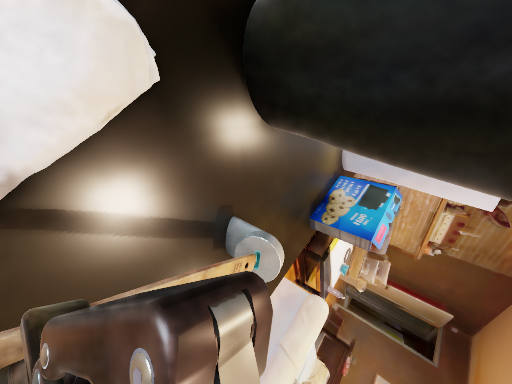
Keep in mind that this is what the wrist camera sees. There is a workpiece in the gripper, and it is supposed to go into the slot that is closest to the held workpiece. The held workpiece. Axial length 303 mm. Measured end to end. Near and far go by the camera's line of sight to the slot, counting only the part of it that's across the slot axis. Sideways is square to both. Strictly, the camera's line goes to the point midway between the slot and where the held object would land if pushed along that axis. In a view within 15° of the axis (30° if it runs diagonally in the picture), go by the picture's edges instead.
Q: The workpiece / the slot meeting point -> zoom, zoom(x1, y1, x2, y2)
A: zoom(200, 220, 310, 330)
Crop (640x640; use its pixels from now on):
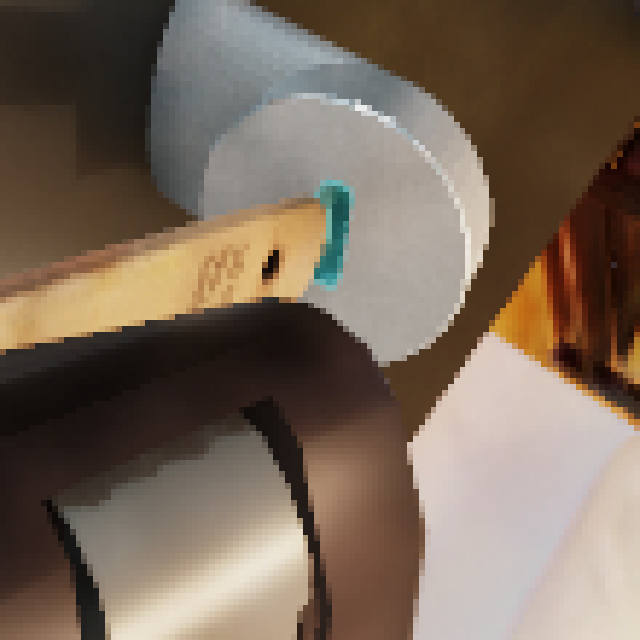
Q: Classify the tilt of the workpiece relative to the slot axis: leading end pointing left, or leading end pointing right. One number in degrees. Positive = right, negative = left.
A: 17
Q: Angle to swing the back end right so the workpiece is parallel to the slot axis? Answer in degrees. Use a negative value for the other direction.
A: 17
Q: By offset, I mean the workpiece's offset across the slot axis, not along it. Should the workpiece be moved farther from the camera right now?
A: No
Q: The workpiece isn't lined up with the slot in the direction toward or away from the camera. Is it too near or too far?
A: Too far
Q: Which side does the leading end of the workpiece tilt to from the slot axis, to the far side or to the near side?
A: Far side
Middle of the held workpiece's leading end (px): (309, 242)
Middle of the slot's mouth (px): (327, 233)
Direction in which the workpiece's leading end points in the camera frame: [0.48, 0.12, 0.87]
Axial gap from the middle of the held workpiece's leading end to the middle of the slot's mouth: 2 mm
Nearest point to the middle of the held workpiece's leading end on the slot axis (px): (324, 238)
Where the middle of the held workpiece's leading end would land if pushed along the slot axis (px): (312, 238)
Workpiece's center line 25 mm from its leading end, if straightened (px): (261, 307)
